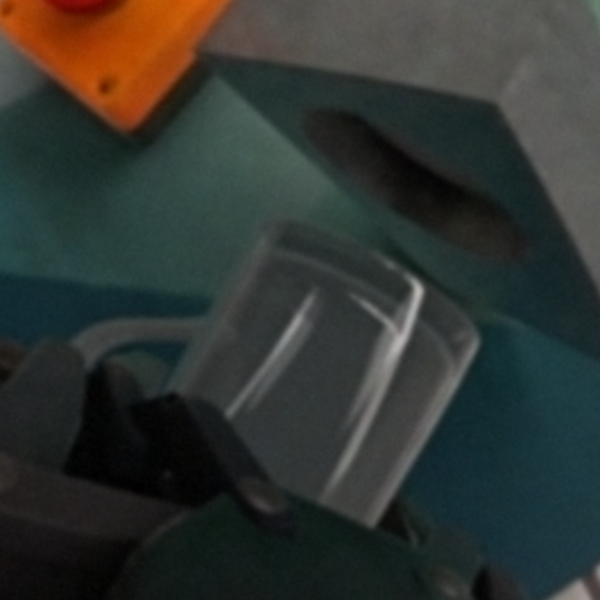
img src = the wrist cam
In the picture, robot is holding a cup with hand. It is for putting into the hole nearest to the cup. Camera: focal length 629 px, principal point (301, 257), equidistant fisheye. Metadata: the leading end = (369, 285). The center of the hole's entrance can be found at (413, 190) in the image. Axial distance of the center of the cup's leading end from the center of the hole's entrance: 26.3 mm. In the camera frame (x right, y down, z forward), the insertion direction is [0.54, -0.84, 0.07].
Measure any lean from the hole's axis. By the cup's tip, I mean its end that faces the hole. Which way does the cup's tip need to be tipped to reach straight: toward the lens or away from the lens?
Toward the lens, by 8°.

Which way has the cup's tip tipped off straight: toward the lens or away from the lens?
Away from the lens, by 8°.

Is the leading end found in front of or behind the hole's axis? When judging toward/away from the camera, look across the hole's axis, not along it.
Behind

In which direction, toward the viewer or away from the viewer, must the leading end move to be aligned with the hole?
Toward

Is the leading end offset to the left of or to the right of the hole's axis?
Right

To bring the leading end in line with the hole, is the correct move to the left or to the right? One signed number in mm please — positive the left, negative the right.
4

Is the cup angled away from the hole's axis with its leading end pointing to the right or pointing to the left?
Left

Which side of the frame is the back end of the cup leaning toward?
Right
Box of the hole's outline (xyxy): [300, 107, 531, 263]
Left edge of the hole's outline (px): (300, 121)
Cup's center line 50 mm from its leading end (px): (279, 438)
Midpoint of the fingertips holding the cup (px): (265, 439)
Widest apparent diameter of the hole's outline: 271 px
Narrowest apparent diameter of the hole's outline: 71 px
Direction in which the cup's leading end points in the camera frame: [0.50, -0.84, 0.21]
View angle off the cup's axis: 77°
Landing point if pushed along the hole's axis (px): (417, 208)
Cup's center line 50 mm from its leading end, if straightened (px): (273, 431)
